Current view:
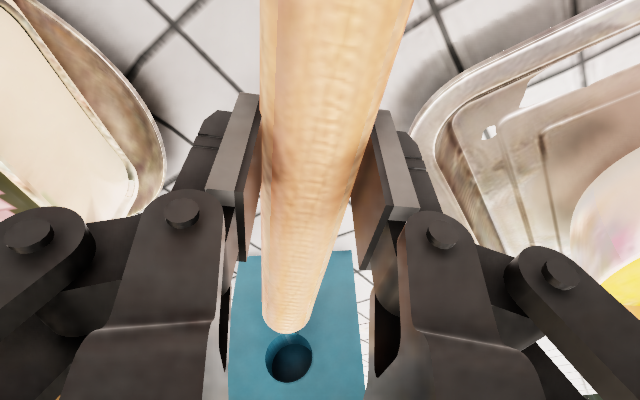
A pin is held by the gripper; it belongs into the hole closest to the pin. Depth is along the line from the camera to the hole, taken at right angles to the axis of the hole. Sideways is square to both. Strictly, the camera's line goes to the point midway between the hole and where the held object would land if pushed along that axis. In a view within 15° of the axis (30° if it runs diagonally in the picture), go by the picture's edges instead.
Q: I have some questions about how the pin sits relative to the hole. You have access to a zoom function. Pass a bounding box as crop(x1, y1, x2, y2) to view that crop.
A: crop(160, 180, 370, 390)
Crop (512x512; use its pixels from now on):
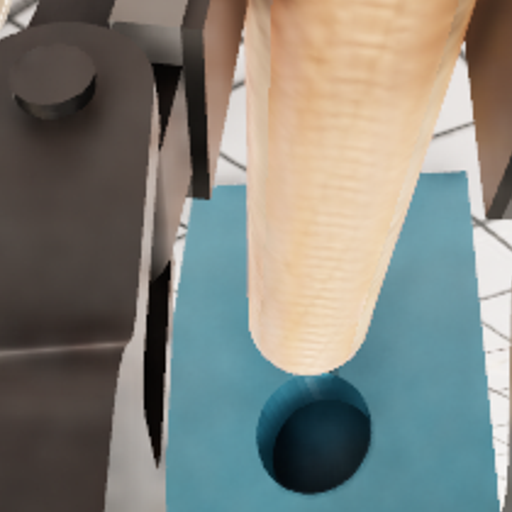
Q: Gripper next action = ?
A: Swing the pin's tail end 10° to the left and 7° away from the viewer, pivoting on its leading end. Shift the pin 9 mm to the left and 13 mm toward the viewer. Then slide it straight in.
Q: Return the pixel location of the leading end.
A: [308, 319]
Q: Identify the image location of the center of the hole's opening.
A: [313, 430]
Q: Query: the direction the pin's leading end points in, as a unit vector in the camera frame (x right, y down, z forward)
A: [-0.14, 0.63, 0.77]
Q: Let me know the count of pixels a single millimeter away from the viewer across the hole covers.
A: 4.5
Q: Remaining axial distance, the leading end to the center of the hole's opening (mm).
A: 26 mm
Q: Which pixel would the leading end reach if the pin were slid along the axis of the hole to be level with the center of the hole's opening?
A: [325, 361]
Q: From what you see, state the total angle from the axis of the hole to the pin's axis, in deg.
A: 13
